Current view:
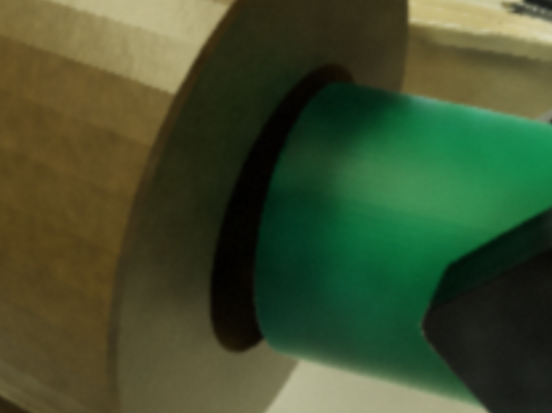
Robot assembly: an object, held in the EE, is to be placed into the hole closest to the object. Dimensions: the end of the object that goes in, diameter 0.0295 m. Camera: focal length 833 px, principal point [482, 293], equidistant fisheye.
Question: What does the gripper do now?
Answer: Swing the object's tail end 7° toward the bottom of the picture, pivoting on its leading end. Then slide it straight in.

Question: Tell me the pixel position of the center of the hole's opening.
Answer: [291, 210]

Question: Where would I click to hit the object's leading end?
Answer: [312, 218]

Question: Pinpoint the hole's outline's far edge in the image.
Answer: [332, 226]

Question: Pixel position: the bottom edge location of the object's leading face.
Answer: [280, 353]

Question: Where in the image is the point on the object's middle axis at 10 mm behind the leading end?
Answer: [402, 239]

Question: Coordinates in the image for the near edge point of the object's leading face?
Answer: [262, 199]

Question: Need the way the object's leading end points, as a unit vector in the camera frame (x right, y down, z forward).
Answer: [-0.97, -0.24, 0.11]

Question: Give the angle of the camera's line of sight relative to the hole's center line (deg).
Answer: 70°

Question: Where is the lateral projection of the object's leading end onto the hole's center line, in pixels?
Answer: [312, 218]

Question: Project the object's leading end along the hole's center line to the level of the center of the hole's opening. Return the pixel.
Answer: [291, 210]
